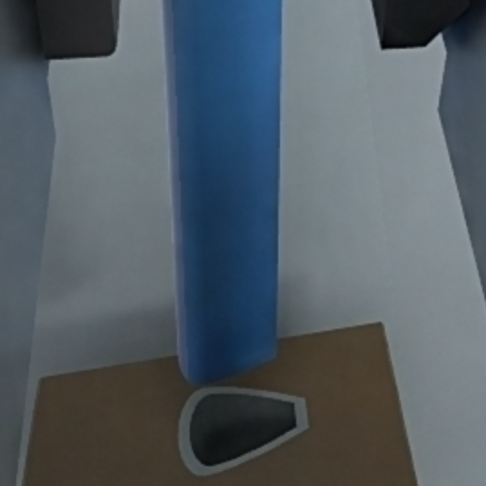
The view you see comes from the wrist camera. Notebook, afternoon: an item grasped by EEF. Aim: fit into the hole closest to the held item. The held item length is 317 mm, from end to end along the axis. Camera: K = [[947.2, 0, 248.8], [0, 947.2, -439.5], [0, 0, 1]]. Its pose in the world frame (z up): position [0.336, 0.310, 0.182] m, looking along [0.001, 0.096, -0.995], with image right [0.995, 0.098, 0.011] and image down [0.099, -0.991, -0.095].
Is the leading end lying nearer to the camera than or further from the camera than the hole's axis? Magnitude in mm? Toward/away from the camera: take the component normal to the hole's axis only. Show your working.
Leading end at (226, 349), hole at (242, 423)
Gap along the axis ≈ 17.5 mm
Pushed straight in, it lands at (242, 458)
Its miss has a component of 33.6 px nearer to the camera
Scale that way ≈ 7.61 px/mm
Offset = 33.6 / 7.61 = 4.4 mm
So: 4.4 mm nearer
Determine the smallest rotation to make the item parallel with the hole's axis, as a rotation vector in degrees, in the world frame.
[-13, -4, 6]
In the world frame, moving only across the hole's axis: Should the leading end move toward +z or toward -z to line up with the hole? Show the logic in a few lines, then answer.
Move to the right ≈ 0.7 mm, along [0.96, 0.25, -0.11]
Move further from the camera ≈ 4.4 mm, along [-0.17, 0.21, -0.96]
z: 0.7 × -0.11 + 4.4 × -0.96 = -4.3 mm
So: -z
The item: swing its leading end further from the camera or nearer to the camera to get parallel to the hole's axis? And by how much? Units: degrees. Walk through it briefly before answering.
Leading end at (226, 349)
50 mm back along its center line: (222, 80)
If it were straight, that would be at (177, 10)
The difference has a component of 65.4 px nearer to the camera
At about 5.4 px/mm, that's 65.4 / 5.4 = 12.1 mm
Its rear end leans asin(12.1 / 50) = 14° that way, so its leading end points further from the camera
So: 14° nearer
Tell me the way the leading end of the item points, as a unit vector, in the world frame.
[0.09, -0.88, -0.46]
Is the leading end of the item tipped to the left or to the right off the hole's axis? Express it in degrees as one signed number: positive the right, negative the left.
-4
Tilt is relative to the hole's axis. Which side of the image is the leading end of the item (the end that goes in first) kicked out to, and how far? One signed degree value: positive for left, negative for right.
4°
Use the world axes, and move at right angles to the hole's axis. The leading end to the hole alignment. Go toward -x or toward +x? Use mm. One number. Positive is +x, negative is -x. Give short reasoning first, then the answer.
Move to the right ≈ 0.7 mm, along [0.96, 0.25, -0.11]
Move further from the camera ≈ 4.4 mm, along [-0.17, 0.21, -0.96]
x: 0.7 × 0.96 + 4.4 × -0.17 = -0.1 mm
So: -0.1
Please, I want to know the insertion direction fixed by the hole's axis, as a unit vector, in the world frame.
[0.22, -0.94, -0.25]
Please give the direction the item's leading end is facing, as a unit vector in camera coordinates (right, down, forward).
[0.00, 0.93, 0.38]
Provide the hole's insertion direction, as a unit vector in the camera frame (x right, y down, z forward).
[0.12, 0.98, 0.16]
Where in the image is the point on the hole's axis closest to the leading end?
(227, 317)
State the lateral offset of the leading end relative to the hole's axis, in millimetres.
4.5
